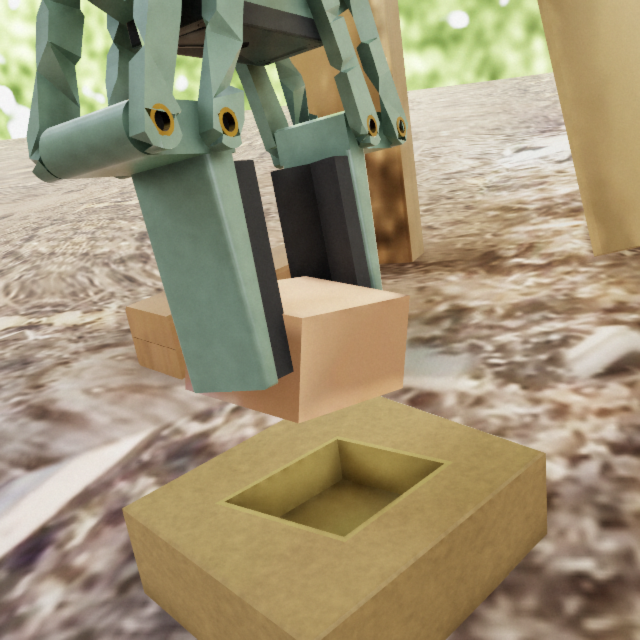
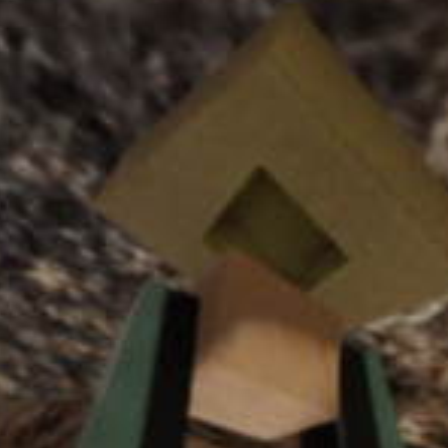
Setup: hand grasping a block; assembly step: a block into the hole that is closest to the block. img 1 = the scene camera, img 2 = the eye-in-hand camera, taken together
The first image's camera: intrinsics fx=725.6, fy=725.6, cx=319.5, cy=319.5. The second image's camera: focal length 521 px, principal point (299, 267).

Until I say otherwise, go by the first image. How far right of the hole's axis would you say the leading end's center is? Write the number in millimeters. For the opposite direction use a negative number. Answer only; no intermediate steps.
-6.8
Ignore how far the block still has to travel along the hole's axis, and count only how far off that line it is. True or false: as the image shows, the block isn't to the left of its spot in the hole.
False
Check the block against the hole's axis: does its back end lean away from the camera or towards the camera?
Away
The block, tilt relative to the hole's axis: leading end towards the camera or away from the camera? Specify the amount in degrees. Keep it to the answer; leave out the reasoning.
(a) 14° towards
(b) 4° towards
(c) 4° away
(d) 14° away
b
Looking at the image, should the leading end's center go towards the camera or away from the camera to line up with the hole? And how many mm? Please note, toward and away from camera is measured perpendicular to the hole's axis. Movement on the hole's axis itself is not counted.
2.4 mm towards
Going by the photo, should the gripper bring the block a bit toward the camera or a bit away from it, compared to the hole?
A bit toward the camera, 2.4 mm.
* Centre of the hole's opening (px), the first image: (335, 482)
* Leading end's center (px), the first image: (296, 388)
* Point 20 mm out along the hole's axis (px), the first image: (326, 419)
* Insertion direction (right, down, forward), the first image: [0.13, 0.93, 0.36]
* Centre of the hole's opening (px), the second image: (275, 246)
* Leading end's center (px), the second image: (258, 309)
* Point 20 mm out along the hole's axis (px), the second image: (260, 297)
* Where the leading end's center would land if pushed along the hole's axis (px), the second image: (280, 231)
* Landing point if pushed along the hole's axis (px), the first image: (310, 481)
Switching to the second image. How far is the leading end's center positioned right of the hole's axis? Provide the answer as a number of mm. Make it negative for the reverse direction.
0.3
